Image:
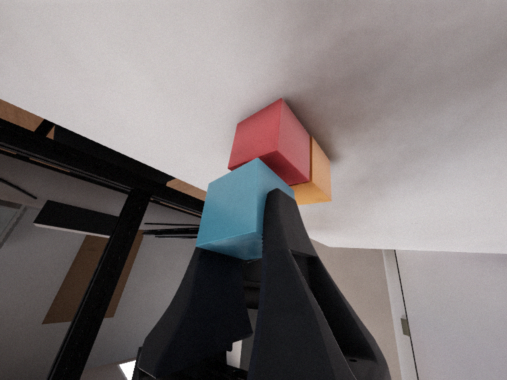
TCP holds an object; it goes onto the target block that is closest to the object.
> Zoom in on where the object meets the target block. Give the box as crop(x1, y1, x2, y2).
crop(150, 90, 360, 300)
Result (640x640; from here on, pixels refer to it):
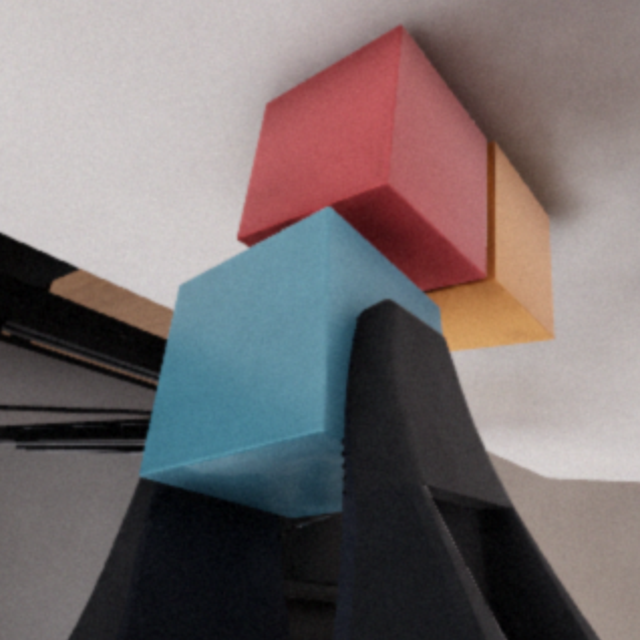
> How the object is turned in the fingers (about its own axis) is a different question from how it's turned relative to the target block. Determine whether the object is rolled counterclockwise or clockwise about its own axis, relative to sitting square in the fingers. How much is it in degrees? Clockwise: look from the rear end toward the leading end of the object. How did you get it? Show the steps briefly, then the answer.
Across its leading end, its midline runs from [245, 322] to [393, 261]
Square in the fingers, that would run from [245, 322] to [393, 261]
So it's rolled about 0°
=> 0 degrees
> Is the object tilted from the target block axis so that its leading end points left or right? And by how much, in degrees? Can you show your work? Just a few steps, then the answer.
Leading end at [312, 295]
30 mm back along its center line: [305, 431]
If it were straight, that would be at [291, 436]
The difference has a component of 14.1 px right
At about 5.34 px/mm, that's 14.1 / 5.34 = 2.6 mm
Its rear end leans asin(2.6 / 30) = 5° that way, so its leading end points left
=> left, 5 degrees
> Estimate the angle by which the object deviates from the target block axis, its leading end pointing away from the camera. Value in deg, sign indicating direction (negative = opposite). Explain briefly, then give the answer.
If it were straight, the object would be seen about 66° from end-on
It's seen about 57° from end-on
Its rear end leans 66 - 57 = 9° toward the camera, so its leading end points away from the camera
=> +9
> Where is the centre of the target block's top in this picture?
[361, 259]
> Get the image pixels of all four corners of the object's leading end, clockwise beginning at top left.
[177, 284], [329, 203], [442, 306], [301, 354]
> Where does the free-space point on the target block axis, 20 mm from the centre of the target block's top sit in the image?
[352, 344]
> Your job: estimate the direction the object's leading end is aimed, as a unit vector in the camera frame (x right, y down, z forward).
[0.04, -0.85, 0.53]
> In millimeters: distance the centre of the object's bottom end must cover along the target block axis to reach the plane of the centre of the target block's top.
10.1 mm
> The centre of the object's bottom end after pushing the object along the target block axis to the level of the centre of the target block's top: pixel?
[318, 254]
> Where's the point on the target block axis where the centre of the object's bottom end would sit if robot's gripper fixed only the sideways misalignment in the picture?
[356, 301]
